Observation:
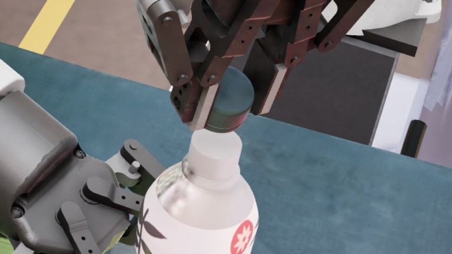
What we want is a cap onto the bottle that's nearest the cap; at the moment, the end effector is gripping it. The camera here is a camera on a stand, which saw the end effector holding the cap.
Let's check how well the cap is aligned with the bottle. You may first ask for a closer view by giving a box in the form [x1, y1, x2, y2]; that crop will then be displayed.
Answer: [120, 50, 270, 200]
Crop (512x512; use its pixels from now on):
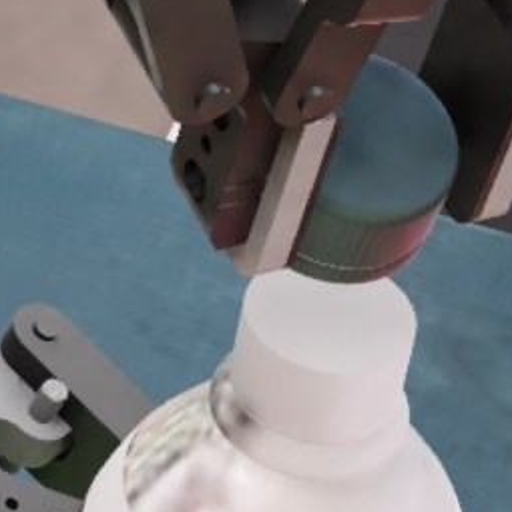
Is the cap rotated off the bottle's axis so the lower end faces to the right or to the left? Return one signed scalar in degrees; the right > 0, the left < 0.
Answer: -10
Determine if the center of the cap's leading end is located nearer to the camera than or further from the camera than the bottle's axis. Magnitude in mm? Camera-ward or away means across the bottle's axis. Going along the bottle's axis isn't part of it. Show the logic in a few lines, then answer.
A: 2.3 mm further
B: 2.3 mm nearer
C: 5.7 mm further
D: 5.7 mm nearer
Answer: Lower end at (328, 196), bottle at (330, 312)
Gap along the axis ≈ 24.4 mm
Pushed straight on, it lands at (303, 317)
Its miss has a component of 9.7 px nearer to the camera
Scale that way ≈ 4.24 px/mm
Offset = 9.7 / 4.24 = 2.3 mm
So: B
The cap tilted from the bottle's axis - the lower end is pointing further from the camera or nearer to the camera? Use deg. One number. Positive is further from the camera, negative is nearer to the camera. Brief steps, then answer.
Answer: Lower end at (328, 196)
10 mm back along its center line: (348, 160)
If it were straight, that would be at (339, 145)
The difference has a component of 10.3 px nearer to the camera
At about 4.21 px/mm, that's 10.3 / 4.21 = 2.4 mm
Its top leans asin(2.4 / 10) = 14° that way, so its lower end points further from the camera
So: +14
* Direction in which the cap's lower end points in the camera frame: [-0.30, 0.52, 0.80]
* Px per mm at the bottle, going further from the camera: 4.2
